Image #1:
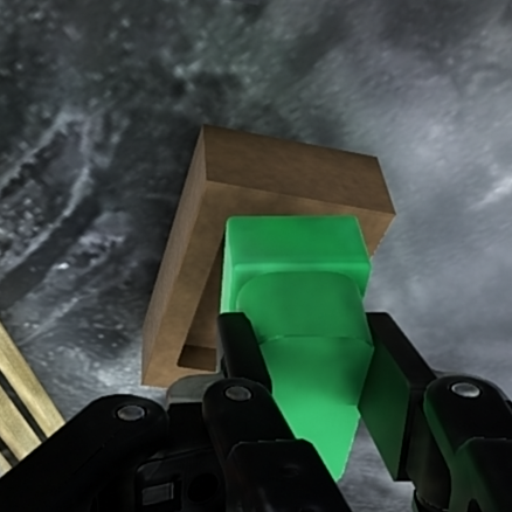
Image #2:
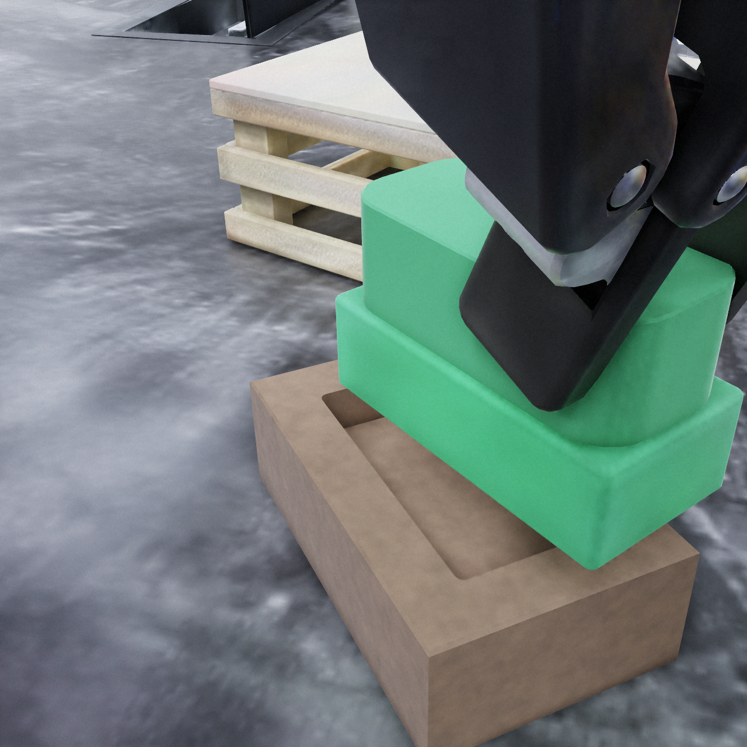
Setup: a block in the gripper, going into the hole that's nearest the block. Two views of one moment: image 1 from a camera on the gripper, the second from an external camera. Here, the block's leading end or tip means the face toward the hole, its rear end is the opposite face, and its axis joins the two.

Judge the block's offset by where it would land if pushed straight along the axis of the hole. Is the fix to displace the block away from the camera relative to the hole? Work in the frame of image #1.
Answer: Yes
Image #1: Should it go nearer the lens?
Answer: No
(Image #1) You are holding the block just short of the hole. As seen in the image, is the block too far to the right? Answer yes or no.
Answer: Yes
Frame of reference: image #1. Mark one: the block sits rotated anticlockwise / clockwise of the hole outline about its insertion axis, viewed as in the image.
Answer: anticlockwise
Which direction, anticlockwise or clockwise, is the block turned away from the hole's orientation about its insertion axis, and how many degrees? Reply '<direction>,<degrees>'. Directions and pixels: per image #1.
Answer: anticlockwise,13
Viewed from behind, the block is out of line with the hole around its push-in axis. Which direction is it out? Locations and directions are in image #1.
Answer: Counterclockwise
